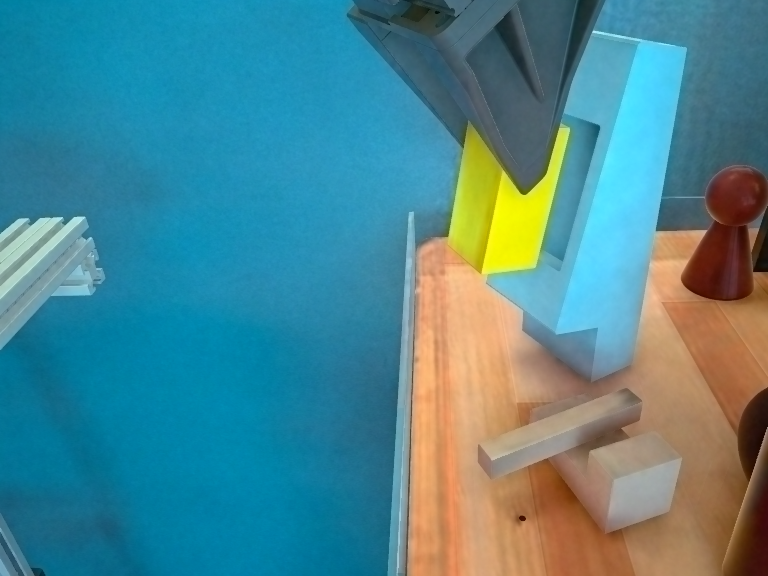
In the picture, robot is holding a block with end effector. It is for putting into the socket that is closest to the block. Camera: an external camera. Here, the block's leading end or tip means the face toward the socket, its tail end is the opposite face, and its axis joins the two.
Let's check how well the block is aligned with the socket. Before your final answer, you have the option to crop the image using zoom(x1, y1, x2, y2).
zoom(420, 60, 700, 340)
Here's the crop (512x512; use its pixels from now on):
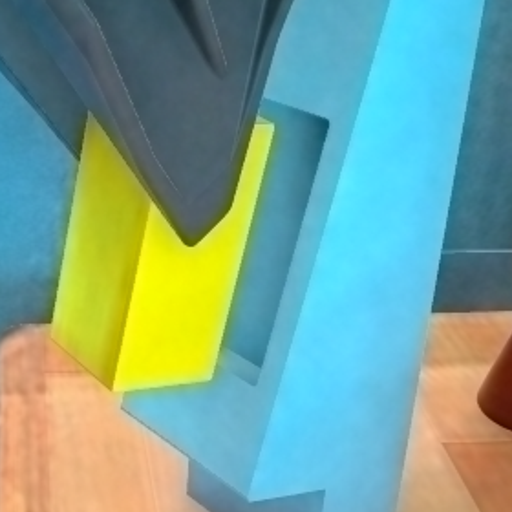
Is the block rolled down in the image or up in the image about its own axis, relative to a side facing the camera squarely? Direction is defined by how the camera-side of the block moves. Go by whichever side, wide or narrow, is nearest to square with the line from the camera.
down
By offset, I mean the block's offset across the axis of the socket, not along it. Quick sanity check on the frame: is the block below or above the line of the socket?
Above
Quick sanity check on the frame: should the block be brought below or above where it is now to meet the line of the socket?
Below
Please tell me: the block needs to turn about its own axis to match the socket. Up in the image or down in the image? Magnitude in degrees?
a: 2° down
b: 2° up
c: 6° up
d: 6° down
b
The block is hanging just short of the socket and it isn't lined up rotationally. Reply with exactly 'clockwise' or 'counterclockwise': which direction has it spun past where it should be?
clockwise
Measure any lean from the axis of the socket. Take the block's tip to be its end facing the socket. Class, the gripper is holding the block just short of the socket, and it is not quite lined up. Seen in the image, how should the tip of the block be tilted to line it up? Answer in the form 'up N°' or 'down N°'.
down 2°
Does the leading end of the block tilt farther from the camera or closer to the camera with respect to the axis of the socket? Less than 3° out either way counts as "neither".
closer
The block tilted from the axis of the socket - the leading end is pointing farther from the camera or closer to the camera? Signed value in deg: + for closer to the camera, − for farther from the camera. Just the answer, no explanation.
4
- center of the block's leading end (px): [204, 236]
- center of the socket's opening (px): [244, 238]
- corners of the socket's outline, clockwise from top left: [232, 86], [331, 120], [256, 388], [171, 336]
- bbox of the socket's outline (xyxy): [171, 86, 331, 388]
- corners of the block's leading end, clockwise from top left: [196, 87], [278, 123], [213, 382], [144, 329]
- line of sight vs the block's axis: 52°
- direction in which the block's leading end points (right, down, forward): [0.90, -0.11, 0.41]
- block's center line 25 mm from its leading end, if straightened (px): [117, 238]
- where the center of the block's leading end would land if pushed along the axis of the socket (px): [245, 235]
